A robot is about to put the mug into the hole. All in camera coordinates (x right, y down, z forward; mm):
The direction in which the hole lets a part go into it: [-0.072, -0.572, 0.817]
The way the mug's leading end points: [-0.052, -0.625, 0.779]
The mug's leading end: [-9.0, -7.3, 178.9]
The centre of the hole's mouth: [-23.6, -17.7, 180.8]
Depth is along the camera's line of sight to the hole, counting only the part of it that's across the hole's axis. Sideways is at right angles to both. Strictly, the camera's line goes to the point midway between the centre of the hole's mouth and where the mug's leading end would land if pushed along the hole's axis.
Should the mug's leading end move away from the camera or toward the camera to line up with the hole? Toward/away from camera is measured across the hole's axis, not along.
toward
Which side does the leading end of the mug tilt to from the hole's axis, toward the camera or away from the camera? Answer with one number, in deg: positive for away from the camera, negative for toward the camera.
-4
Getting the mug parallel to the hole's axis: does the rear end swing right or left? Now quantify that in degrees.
right, 1 deg
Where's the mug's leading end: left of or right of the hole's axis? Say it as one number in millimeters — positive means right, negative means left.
14
